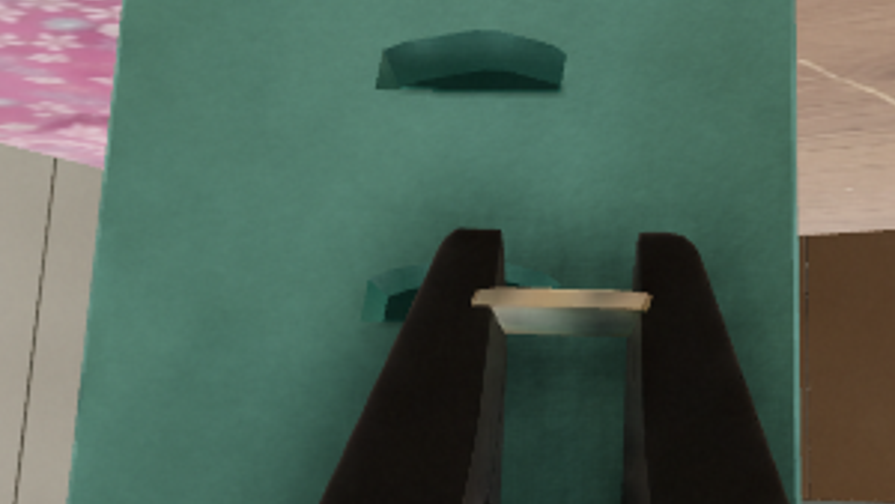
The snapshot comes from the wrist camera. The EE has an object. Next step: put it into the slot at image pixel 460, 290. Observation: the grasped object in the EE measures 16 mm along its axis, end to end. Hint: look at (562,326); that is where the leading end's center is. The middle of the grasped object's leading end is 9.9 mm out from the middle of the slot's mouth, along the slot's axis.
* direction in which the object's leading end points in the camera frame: [0.02, 0.19, 0.98]
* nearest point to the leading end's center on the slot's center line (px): (446,267)
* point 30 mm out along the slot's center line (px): (406,200)
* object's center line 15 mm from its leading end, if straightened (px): (559,292)
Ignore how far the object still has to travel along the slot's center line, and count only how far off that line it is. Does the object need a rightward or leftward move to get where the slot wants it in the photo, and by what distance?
Leftward, 8 mm
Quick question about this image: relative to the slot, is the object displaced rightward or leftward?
It's displaced rightward.
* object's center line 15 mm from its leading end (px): (561,298)
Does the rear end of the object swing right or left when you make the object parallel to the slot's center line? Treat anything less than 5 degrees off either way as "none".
none
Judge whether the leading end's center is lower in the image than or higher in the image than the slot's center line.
lower
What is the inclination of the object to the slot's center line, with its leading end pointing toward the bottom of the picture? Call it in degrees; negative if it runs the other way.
-1
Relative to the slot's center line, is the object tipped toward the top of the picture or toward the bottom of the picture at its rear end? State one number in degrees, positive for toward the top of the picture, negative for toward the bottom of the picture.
-1
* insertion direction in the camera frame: [0.02, 0.21, 0.98]
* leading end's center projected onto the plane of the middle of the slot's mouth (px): (564,343)
